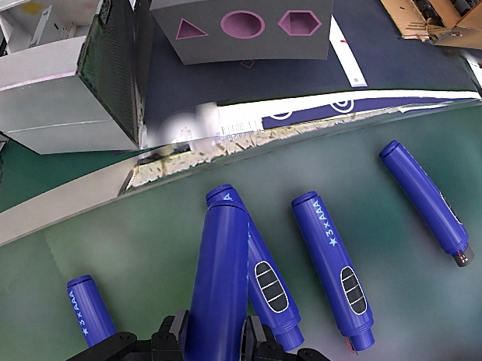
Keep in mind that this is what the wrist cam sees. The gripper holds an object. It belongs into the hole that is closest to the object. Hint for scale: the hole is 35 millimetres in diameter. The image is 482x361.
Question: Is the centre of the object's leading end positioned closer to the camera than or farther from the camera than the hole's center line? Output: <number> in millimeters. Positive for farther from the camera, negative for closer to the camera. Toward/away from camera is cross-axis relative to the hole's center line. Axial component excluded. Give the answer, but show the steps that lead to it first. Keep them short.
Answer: Leading end at [227, 209], hole at [242, 25]
Gap along the axis ≈ 176.7 mm
Pushed straight in, it lands at [239, 25]
Its miss has a component of 0.1 px farther from the camera
Scale that way ≈ 0.68 px/mm
Offset = 0.1 / 0.68 = 0.1 mm
Answer: +0.1
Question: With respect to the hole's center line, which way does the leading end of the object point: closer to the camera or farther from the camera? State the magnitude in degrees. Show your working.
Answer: If it were straight, the object would be seen about 82° from end-on
It's seen about 58° from end-on
Its back end leans 82 - 58 = 24° closer to the camera, so its leading end points farther from the camera
Answer: farther, 24°
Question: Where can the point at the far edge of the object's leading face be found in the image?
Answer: [227, 218]
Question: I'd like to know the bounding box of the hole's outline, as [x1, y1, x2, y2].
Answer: [223, 12, 261, 36]
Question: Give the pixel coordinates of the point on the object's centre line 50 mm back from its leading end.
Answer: [221, 273]
